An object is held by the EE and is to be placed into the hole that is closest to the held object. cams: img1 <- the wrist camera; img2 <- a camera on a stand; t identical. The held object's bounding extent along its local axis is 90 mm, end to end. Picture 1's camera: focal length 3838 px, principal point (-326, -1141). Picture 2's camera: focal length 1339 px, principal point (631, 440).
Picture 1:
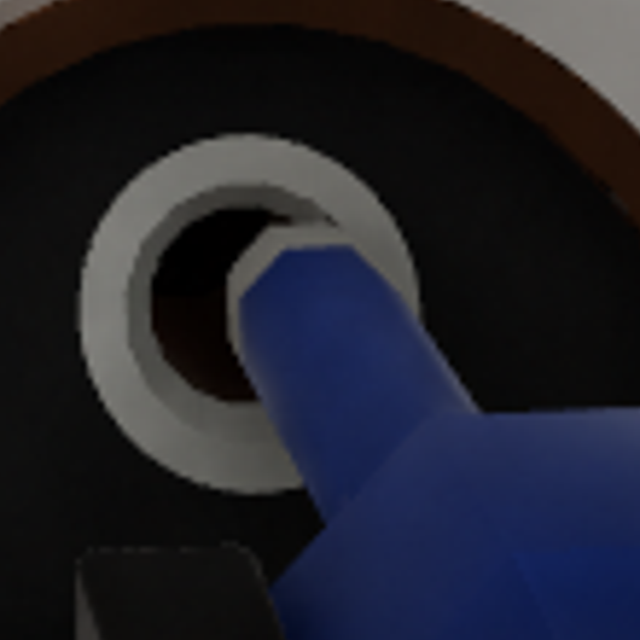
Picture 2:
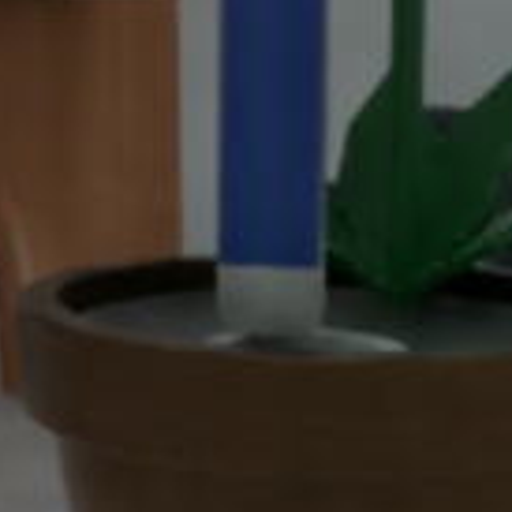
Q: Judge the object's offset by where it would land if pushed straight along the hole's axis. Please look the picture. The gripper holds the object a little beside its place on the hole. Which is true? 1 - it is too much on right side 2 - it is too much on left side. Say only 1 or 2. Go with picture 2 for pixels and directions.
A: 2
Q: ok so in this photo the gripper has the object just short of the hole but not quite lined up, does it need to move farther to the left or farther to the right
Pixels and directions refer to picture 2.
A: farther to the right
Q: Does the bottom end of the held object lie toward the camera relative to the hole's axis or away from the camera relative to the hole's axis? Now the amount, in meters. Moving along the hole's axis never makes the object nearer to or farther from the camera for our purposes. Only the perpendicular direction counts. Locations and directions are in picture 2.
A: 0.000 m
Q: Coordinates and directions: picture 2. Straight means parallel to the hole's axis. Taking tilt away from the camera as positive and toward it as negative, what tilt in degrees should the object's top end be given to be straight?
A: -7.3°
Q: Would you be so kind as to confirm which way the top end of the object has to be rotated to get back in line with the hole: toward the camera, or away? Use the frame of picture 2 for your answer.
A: Toward
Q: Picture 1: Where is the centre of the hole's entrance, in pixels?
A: (249, 312)
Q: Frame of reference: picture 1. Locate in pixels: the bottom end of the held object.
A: (297, 290)
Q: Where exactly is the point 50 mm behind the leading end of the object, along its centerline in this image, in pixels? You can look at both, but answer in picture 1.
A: (492, 614)
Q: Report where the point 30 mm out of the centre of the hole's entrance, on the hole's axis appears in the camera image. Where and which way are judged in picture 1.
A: (324, 425)
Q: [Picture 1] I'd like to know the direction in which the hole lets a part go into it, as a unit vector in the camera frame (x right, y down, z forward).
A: [0.01, 0.16, 0.99]
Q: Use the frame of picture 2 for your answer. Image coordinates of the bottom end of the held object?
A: (270, 334)
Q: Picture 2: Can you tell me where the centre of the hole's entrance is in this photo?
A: (303, 349)
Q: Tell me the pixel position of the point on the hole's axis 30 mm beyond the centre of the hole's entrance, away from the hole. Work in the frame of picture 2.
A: (304, 51)
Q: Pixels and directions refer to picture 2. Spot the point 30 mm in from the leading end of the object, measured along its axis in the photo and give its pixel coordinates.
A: (273, 36)
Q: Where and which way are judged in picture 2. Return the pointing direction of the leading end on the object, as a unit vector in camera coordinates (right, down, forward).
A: [-0.05, 0.99, 0.14]
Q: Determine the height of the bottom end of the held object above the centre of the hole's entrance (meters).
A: 0.002 m
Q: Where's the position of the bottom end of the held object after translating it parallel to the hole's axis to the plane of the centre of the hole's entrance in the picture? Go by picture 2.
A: (270, 349)
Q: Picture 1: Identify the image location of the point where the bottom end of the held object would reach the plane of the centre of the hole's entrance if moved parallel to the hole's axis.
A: (294, 285)
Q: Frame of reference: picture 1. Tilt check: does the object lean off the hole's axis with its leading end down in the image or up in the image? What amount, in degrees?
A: Up, 6.9 degrees
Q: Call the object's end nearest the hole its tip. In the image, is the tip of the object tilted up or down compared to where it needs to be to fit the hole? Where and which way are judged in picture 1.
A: up
